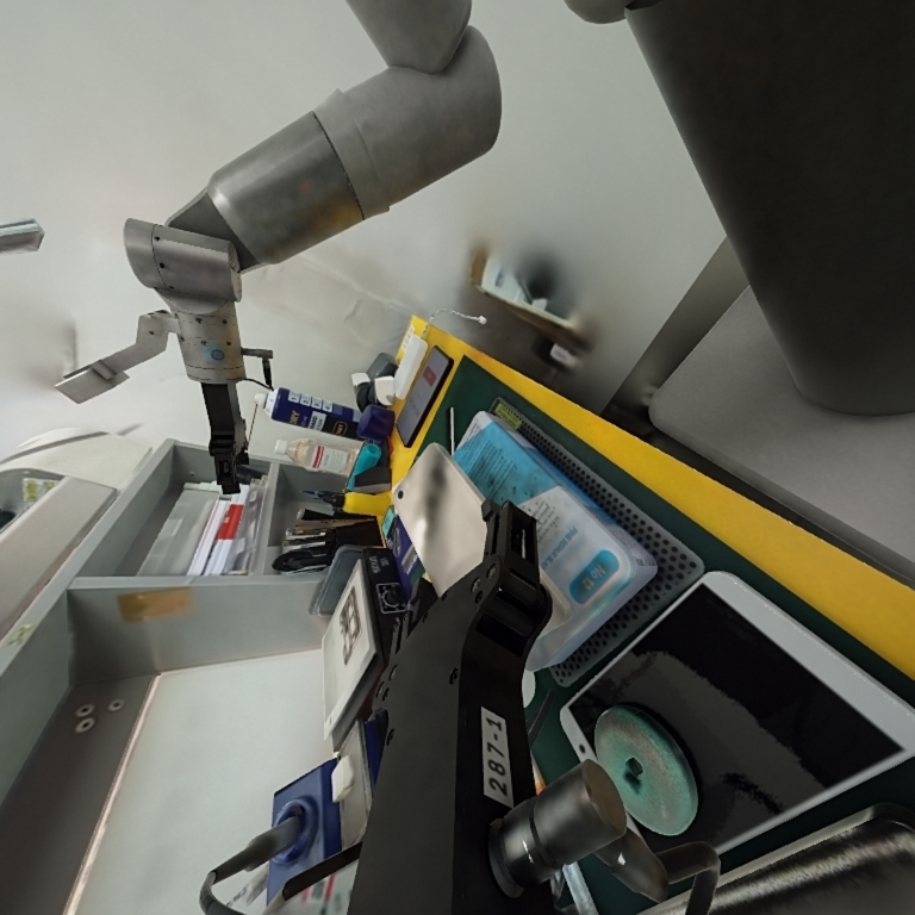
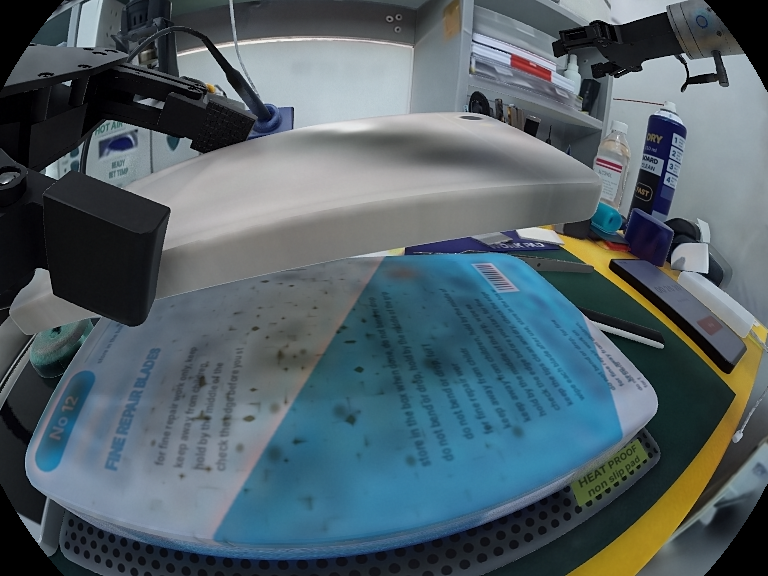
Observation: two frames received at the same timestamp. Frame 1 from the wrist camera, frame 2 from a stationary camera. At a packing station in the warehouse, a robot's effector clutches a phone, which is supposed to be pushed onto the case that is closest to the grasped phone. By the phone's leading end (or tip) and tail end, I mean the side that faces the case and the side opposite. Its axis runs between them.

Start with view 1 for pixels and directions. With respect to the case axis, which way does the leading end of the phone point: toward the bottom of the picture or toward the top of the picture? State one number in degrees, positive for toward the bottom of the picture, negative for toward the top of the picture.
1

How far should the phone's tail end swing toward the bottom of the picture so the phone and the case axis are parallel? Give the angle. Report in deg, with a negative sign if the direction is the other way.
1

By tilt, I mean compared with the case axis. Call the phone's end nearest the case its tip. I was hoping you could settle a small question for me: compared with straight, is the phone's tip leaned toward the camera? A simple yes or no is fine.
No

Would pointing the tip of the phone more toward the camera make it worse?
No

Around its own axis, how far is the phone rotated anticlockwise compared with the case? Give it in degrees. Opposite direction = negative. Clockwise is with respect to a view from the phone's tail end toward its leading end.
0

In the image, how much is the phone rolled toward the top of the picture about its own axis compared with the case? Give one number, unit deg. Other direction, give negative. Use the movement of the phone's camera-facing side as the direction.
0

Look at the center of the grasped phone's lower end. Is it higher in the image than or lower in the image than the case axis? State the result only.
lower

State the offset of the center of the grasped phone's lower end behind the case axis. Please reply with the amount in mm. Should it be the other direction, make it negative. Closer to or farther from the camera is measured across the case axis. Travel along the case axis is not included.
-6

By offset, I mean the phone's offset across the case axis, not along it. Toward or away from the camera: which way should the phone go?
Away from the camera
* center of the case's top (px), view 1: (497, 513)
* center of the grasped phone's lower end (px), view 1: (461, 538)
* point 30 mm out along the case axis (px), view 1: (467, 509)
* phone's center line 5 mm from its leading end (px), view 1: (457, 538)
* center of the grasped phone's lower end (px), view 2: (258, 197)
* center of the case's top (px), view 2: (336, 340)
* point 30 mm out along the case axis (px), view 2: (333, 237)
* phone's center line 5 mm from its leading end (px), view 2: (252, 179)
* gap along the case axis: 37 mm
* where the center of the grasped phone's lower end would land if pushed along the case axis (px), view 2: (275, 319)
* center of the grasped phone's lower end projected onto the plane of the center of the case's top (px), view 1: (500, 541)

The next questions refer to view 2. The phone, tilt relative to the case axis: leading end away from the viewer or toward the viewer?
away

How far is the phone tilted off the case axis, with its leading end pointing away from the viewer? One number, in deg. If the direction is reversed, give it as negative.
9
